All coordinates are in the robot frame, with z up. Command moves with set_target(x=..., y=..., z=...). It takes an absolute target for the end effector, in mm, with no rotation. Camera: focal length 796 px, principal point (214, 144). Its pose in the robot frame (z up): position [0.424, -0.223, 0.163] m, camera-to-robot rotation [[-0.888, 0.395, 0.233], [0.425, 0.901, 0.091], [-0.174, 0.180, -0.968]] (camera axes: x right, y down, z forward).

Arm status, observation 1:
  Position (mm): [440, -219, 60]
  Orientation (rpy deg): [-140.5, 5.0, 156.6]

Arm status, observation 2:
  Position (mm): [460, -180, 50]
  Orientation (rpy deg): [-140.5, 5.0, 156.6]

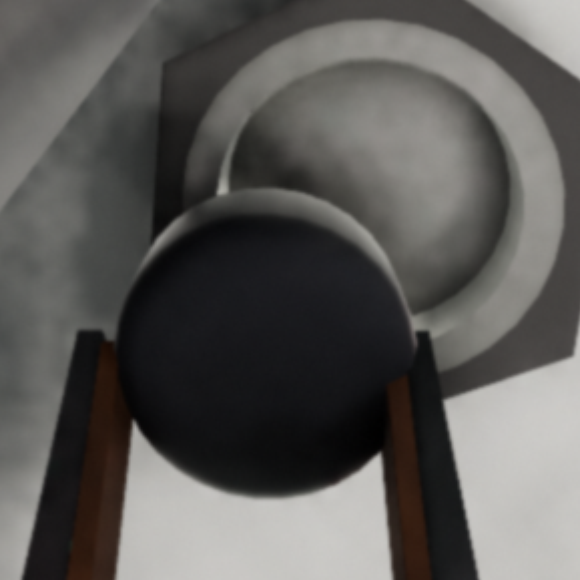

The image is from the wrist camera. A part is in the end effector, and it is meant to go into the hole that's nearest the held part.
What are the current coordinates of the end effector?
[460, -180, 50]
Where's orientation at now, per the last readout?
[-140.5, 5.0, 156.6]
